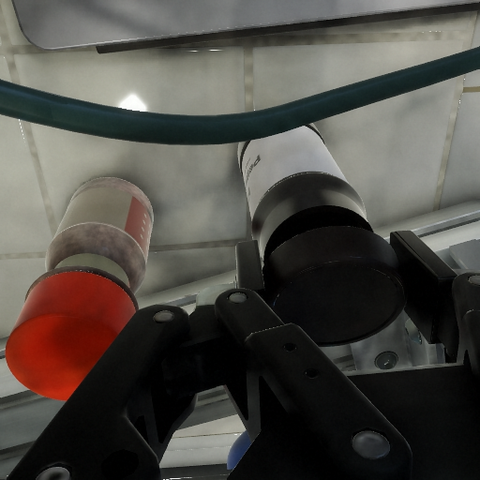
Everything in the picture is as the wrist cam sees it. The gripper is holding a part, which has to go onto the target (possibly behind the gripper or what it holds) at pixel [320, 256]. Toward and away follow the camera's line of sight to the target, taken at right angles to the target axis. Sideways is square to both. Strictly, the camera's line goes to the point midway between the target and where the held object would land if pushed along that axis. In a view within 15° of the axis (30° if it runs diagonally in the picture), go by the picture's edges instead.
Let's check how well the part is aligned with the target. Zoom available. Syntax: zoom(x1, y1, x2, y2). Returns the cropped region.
zoom(190, 130, 430, 370)
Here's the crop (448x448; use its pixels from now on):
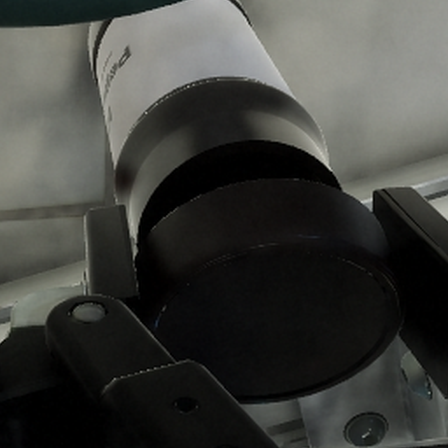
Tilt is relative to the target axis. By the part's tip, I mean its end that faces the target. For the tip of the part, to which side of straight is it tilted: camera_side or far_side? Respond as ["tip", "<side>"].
["tip", "camera_side"]
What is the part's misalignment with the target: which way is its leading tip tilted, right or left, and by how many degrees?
Right, 7 degrees
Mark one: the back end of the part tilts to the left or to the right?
left
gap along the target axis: 11.2 mm
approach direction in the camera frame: [-0.08, -0.52, 0.85]
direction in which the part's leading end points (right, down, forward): [-0.04, -0.70, 0.71]
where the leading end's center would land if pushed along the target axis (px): [243, 235]
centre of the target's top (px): [242, 235]
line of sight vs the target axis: 36°
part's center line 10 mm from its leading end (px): [267, 314]
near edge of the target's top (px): [208, 149]
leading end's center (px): [257, 269]
